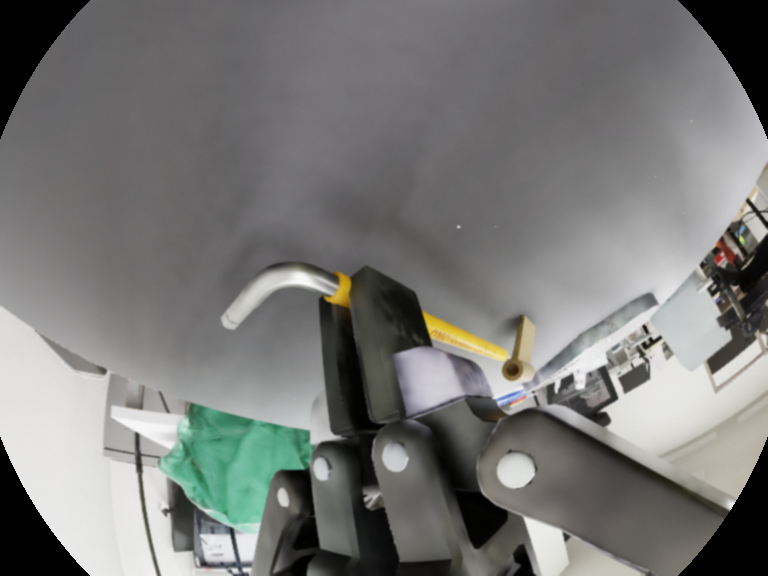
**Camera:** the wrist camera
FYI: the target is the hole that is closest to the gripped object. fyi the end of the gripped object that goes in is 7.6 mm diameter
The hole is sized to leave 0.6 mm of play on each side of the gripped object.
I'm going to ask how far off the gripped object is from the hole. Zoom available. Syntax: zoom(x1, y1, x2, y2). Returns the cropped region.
zoom(450, 300, 550, 400)
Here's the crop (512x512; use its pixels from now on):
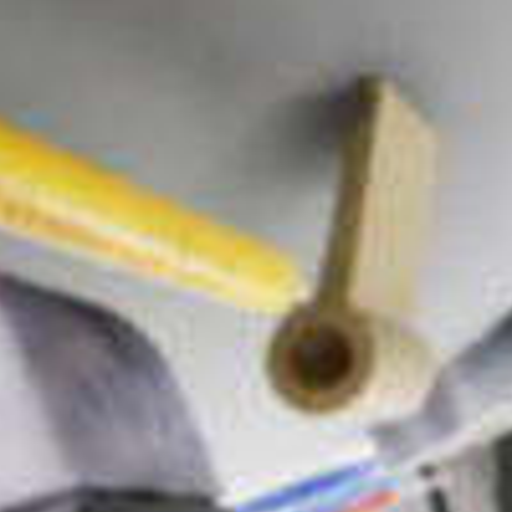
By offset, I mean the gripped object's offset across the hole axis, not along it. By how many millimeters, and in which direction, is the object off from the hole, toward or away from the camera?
3.2 mm away from the camera
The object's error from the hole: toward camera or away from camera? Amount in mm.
Away from camera, 3.2 mm.
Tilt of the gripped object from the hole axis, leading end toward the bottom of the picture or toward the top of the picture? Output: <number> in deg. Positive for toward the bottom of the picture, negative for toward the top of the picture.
0
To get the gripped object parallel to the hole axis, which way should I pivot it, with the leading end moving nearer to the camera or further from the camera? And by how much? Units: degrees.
0°
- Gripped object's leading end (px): [296, 291]
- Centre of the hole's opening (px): [319, 357]
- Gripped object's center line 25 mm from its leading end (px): [233, 267]
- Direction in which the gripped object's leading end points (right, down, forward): [0.65, 0.31, 0.69]
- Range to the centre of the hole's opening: 19.5 cm
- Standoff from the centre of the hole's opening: 8.3 mm
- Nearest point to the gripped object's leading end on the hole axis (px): [302, 353]
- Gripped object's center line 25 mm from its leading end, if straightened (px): [231, 268]
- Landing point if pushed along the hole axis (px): [314, 297]
